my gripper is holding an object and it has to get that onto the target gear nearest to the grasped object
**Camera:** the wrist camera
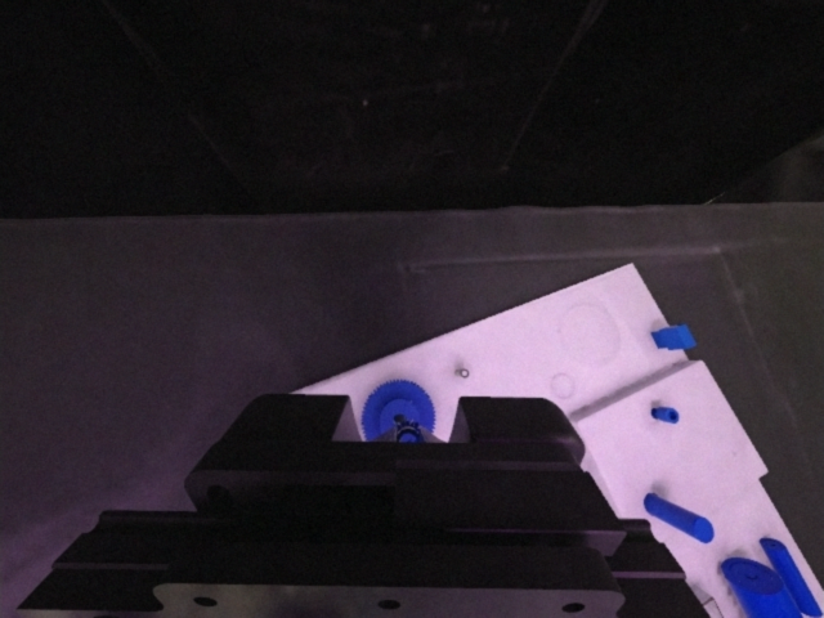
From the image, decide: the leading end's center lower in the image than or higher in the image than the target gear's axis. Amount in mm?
lower, 3.8 mm
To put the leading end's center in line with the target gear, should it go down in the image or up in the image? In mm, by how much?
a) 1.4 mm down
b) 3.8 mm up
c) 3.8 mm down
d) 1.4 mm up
b
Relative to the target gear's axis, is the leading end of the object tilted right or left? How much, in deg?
right, 4°
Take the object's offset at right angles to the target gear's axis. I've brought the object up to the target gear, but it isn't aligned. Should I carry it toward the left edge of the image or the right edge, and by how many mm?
The left edge, 3.3 mm
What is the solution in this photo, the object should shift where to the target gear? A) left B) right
A
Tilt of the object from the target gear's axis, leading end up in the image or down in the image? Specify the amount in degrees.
down, 4°
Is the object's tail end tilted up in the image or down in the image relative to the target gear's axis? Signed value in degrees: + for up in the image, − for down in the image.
4
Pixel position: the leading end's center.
(407, 437)
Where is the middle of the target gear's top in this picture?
(399, 420)
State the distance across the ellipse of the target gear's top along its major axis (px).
46 px
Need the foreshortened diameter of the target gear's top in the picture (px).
42 px
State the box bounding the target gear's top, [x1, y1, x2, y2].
[378, 398, 420, 443]
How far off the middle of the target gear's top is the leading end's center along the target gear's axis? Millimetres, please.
Unclear from nearly end-on: roughly 33 to 56 mm. A look from the side would help.
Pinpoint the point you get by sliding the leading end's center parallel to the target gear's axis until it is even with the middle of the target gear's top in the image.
(403, 425)
